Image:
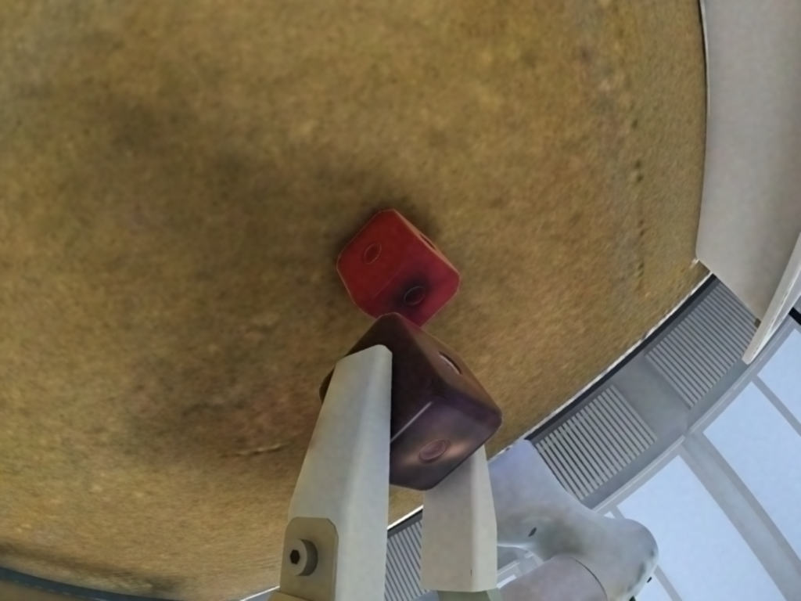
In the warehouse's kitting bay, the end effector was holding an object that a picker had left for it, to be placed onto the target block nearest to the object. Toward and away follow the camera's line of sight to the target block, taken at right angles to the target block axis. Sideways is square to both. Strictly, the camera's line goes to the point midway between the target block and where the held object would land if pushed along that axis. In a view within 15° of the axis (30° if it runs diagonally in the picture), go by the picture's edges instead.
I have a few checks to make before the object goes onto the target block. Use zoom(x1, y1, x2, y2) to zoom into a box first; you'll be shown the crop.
zoom(180, 180, 520, 520)
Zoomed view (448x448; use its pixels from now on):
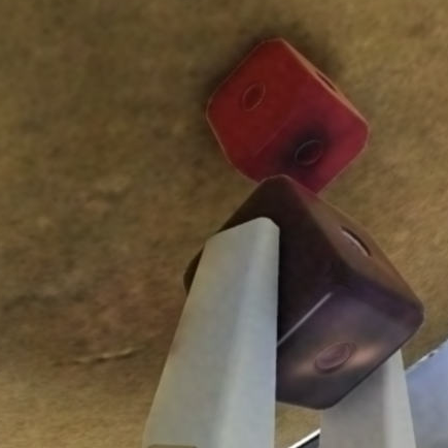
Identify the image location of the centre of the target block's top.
(310, 154)
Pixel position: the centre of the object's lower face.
(273, 247)
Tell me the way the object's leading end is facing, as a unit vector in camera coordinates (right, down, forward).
[-0.37, -0.52, 0.77]
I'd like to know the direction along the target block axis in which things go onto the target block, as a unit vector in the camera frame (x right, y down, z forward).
[-0.40, -0.61, 0.68]
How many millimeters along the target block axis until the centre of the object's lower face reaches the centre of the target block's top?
23.5 mm
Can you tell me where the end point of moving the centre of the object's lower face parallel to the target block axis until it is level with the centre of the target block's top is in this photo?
(240, 185)
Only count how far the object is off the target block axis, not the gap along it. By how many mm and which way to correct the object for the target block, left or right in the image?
20.9 mm right
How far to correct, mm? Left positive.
-20.9 mm
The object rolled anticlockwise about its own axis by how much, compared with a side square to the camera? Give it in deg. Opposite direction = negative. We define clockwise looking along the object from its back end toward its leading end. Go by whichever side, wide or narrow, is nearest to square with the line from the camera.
25.4
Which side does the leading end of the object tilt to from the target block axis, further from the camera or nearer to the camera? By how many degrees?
further, 7.6 degrees
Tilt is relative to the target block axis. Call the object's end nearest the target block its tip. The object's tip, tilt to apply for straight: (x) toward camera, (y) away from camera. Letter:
x
